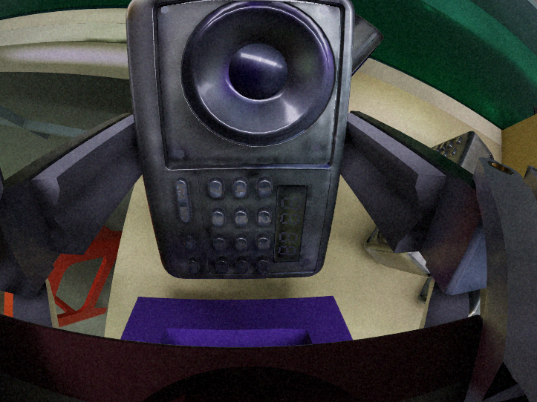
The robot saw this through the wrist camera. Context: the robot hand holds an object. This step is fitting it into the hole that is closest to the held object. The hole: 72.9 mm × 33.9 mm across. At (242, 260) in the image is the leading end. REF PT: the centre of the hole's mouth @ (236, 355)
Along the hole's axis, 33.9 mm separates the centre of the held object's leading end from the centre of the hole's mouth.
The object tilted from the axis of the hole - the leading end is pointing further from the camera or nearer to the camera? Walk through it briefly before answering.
Leading end at (242, 260)
50 mm back along its center line: (240, 157)
If it were straight, that would be at (243, 152)
The difference has a component of 3.7 px nearer to the camera
At about 0.46 px/mm, that's 3.7 / 0.46 = 8.0 mm
Its back end leans asin(8.0 / 50) = 9° that way, so its leading end points further from the camera
So: further
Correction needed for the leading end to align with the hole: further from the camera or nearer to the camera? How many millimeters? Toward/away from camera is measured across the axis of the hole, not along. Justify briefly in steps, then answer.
Leading end at (242, 260), hole at (236, 355)
Gap along the axis ≈ 33.9 mm
Pushed straight in, it lands at (242, 313)
Its miss has a component of 41.9 px further from the camera
Scale that way ≈ 1.45 px/mm
Offset = 41.9 / 1.45 = 28.9 mm
So: nearer, 28.9 mm
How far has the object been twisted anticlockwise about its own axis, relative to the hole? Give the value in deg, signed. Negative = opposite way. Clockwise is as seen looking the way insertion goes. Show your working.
Across its leading end, its midline runs from (176, 260) to (310, 258)
Matched to the hole, that would run from (175, 261) to (309, 257)
So it's rolled about 1° clockwise
So: -1
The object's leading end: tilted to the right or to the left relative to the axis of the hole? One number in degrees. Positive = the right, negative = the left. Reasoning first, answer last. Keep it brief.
Leading end at (242, 260)
50 mm back along its center line: (240, 157)
If it were straight, that would be at (243, 152)
The difference has a component of 3.5 px to the left
At about 2.6 px/mm, that's 3.5 / 2.6 = 1.3 mm
Its back end leans asin(1.3 / 50) = 1° that way, so its leading end points to the right
So: +1
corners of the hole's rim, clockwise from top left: (164, 327), (307, 326), (323, 380), (150, 382)
